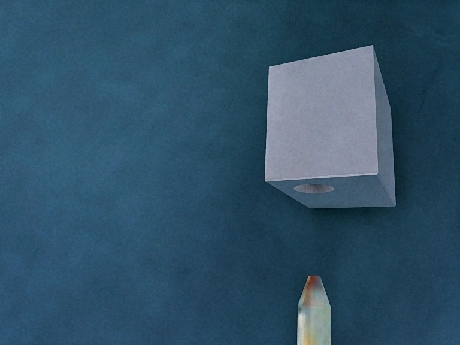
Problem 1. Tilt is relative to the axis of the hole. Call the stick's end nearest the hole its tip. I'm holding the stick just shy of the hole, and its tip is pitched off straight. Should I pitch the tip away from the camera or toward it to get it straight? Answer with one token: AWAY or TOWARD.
TOWARD
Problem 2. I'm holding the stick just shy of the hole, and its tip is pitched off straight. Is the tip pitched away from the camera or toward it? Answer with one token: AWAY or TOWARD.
AWAY
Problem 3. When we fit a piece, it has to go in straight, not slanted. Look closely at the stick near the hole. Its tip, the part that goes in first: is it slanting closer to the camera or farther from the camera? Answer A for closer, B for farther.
B
